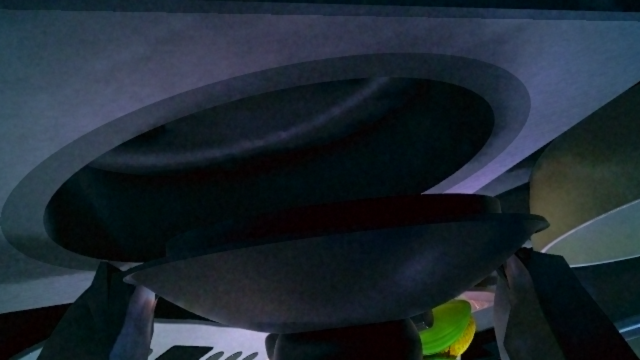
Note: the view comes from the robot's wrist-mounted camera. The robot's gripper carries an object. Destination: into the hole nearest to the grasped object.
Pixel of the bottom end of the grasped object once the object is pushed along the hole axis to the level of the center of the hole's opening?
(321, 187)
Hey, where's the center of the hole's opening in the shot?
(278, 189)
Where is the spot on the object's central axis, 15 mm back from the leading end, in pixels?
(346, 333)
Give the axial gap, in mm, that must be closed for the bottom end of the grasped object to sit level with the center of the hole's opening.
6.2 mm
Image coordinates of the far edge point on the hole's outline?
(296, 241)
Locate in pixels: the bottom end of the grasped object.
(332, 227)
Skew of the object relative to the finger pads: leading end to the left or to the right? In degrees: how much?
left, 5 deg
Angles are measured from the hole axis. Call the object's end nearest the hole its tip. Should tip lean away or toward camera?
away
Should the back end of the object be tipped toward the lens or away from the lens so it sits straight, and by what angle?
Toward the lens, 8°
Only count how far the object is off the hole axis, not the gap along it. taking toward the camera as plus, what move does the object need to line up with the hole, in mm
+4.2 mm
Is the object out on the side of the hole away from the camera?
Yes
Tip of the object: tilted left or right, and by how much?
Right by 8°
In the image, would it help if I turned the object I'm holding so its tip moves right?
No
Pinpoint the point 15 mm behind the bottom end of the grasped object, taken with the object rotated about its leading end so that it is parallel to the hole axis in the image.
(360, 329)
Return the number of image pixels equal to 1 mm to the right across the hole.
7.1
